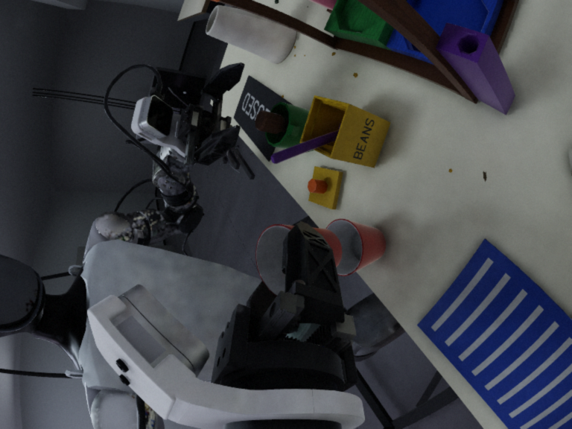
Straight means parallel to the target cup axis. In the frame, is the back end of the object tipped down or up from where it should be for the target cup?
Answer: down

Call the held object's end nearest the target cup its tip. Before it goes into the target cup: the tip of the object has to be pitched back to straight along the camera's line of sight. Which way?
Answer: Toward the lens

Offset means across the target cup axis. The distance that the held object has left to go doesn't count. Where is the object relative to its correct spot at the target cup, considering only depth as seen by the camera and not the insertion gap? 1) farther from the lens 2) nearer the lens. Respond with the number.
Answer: 2
